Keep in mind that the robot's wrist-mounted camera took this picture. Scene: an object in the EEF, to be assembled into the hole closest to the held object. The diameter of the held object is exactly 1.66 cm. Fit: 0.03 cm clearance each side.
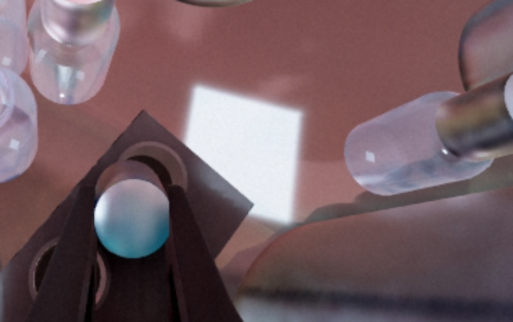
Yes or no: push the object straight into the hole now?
No. Tilt the object's rear end 5 degrees right and 20 degrees up in the image, pivoting on its leading end. Move the object 6.5 mm right and 4.5 mm up in the image. Then push it straight in.
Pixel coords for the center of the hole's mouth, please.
x=150, y=178
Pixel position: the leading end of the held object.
x=128, y=193
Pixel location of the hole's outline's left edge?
x=117, y=177
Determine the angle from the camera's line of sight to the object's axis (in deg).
14 degrees
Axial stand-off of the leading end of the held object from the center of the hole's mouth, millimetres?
Hard to tell from nearly end-on: probably 0 to 11 mm. A look from the side would settle it.
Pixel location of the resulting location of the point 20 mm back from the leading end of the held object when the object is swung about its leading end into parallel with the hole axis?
x=142, y=181
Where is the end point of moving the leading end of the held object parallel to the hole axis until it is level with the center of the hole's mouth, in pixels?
x=126, y=195
